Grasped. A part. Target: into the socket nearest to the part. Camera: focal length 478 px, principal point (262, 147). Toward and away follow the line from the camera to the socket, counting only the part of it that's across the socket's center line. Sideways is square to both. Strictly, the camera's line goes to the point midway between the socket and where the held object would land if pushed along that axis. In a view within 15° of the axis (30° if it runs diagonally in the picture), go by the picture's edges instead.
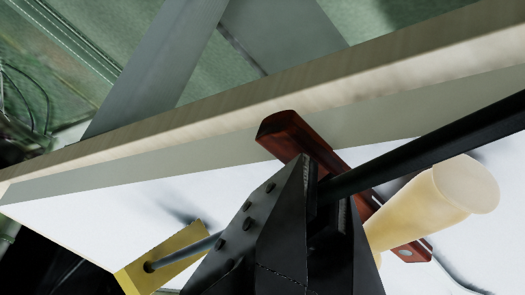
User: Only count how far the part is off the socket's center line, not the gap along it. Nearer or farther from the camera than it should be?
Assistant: farther

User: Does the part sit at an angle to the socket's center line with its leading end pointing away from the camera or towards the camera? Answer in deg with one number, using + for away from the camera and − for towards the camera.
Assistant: -4

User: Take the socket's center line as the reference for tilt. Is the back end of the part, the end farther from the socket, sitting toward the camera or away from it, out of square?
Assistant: Away from it

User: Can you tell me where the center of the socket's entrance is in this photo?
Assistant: (149, 266)

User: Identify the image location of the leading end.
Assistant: (154, 265)

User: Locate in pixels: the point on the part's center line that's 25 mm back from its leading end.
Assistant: (173, 257)

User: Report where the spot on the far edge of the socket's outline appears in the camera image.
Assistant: (155, 263)

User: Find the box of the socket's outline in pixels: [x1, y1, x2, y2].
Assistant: [143, 260, 156, 273]

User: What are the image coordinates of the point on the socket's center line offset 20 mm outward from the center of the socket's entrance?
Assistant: (161, 260)

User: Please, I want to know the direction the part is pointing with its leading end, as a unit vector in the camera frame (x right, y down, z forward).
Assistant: [-0.53, 0.34, 0.78]

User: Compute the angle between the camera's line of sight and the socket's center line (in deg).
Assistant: 17

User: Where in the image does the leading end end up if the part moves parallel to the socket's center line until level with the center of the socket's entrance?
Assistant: (154, 265)

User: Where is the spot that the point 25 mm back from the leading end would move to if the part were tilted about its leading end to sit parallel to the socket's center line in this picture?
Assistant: (169, 257)
